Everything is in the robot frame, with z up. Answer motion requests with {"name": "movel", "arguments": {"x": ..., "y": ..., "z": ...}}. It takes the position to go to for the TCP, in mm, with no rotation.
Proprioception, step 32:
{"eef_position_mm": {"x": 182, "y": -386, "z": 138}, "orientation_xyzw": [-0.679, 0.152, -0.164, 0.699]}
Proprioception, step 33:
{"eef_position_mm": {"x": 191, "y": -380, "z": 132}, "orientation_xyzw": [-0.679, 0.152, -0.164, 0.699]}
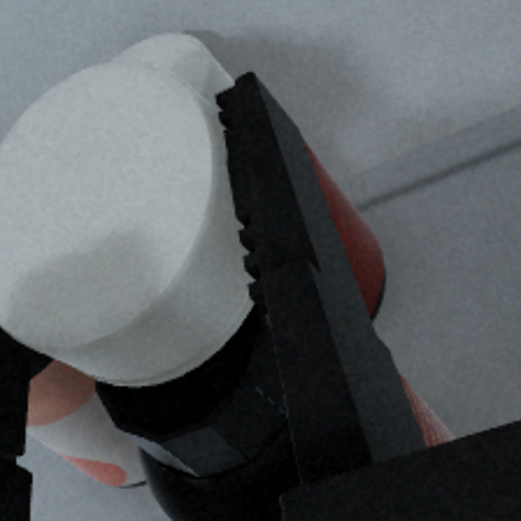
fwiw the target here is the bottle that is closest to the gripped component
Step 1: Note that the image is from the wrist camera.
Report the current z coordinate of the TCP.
132
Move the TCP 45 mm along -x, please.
{"name": "movel", "arguments": {"x": 146, "y": -380, "z": 132}}
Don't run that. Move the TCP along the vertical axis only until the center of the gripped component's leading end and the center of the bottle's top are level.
{"name": "movel", "arguments": {"x": 191, "y": -380, "z": 94}}
